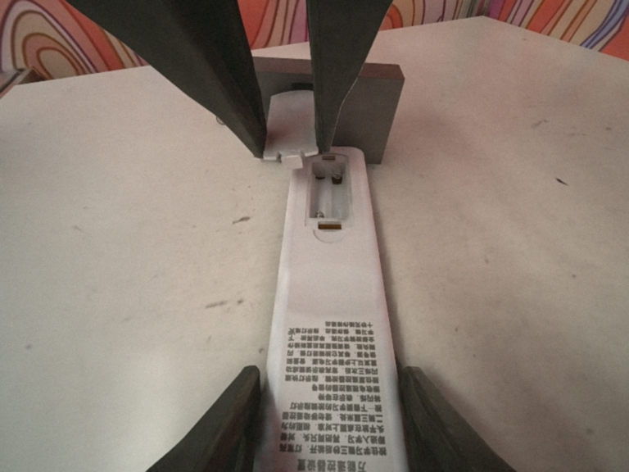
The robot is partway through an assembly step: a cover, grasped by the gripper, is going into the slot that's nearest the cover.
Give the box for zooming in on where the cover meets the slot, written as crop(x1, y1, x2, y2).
crop(200, 40, 350, 190)
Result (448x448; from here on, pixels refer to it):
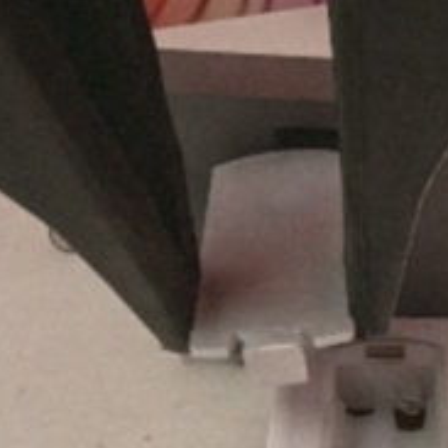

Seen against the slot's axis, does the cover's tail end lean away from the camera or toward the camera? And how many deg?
Away, 1°

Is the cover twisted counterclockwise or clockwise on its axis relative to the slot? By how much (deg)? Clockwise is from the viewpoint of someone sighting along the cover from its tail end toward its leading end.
Counterclockwise, 8°

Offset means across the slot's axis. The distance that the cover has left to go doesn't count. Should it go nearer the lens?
Yes

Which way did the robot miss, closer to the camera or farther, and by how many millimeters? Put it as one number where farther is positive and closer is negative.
+5 mm
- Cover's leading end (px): [276, 158]
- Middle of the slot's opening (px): [343, 145]
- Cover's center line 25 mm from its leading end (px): [275, 223]
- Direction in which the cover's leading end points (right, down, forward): [-0.04, -0.80, 0.59]
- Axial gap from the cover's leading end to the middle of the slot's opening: 0.1 cm
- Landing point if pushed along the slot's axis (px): [277, 155]
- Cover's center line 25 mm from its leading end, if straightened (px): [262, 219]
